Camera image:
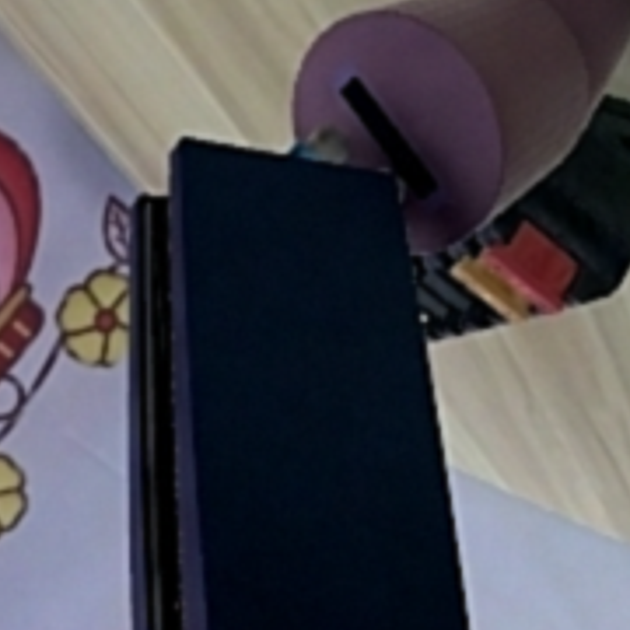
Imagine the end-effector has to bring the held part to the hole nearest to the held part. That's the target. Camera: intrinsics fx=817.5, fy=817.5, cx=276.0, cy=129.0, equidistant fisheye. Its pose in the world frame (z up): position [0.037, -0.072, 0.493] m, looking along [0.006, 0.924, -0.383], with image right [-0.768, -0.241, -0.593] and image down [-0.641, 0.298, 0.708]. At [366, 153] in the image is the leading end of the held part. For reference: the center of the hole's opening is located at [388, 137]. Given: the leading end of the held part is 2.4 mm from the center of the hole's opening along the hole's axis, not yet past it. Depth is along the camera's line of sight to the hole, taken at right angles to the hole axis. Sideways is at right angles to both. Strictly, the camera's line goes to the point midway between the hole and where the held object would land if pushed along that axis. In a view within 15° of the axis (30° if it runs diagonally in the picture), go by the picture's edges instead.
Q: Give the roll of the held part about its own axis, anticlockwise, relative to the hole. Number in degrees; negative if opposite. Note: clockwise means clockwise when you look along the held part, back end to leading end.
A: 0.3

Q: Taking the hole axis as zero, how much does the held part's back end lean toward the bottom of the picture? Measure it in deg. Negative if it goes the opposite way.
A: 22.1

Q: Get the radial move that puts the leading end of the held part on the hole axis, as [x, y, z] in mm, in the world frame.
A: [-0.1, -2.3, -1.1]

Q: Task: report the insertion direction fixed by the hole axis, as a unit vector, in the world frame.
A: [-0.32, 0.41, -0.85]

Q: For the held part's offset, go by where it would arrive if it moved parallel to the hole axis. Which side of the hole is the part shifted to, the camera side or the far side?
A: The far side, 2.5 mm.

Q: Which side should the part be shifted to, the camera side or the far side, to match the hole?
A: The camera side, 2.5 mm.

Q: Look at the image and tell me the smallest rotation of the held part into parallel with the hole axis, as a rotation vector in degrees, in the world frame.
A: [7, 20, 7]
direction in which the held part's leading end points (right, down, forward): [0.46, -0.61, 0.65]
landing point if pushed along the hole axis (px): [377, 148]
